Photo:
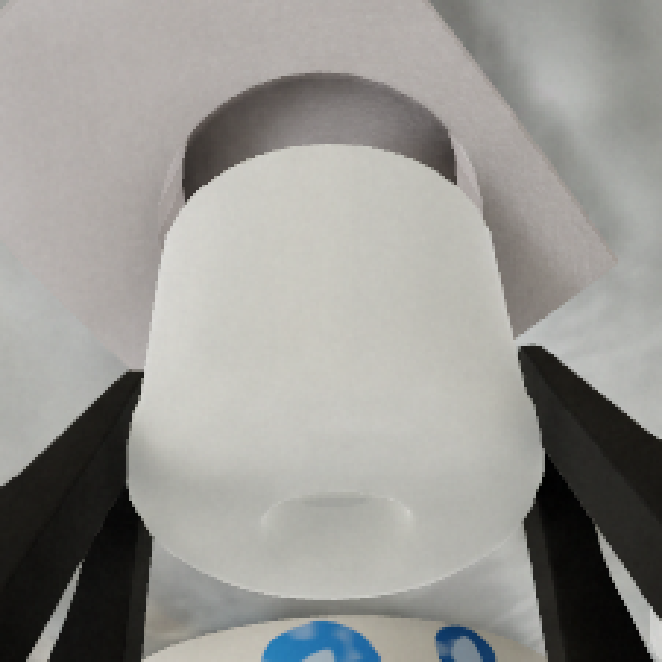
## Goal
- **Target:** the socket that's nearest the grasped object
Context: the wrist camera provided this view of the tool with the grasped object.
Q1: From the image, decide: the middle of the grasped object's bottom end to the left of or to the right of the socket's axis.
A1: right
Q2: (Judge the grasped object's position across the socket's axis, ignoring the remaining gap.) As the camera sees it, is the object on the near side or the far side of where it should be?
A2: the far side
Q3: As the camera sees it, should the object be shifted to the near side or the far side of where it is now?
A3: the near side
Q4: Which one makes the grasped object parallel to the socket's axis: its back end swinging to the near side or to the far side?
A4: near side
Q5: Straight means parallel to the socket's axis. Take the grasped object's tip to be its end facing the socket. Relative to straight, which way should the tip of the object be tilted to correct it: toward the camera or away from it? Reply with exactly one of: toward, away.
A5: away
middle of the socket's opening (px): [321, 235]
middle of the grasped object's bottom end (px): [328, 282]
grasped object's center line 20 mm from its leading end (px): [331, 372]
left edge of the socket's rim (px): [158, 241]
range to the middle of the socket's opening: 14.4 cm
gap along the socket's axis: 9.7 mm
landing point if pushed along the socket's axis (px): [327, 259]
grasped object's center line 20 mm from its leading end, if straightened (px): [331, 340]
